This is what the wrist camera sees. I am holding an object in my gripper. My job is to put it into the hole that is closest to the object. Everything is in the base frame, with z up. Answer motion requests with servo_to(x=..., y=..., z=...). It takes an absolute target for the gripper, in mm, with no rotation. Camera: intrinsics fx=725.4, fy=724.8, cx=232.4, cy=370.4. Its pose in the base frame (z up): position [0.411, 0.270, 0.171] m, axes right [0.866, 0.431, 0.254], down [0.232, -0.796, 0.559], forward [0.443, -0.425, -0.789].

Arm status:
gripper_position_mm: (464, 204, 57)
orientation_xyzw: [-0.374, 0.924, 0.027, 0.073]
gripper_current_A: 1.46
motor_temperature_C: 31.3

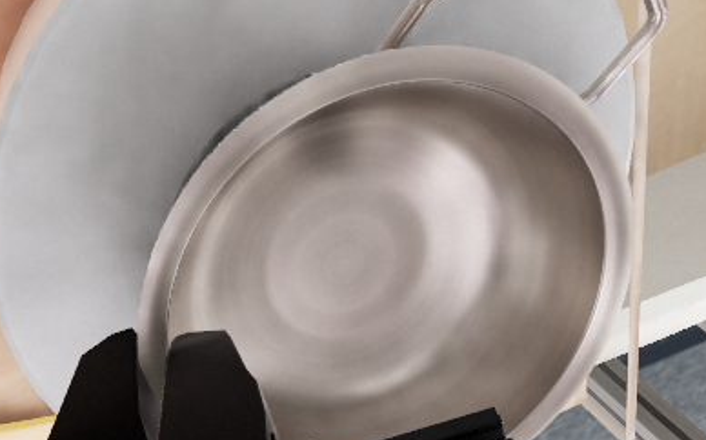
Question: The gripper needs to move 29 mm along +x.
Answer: servo_to(x=493, y=204, z=57)
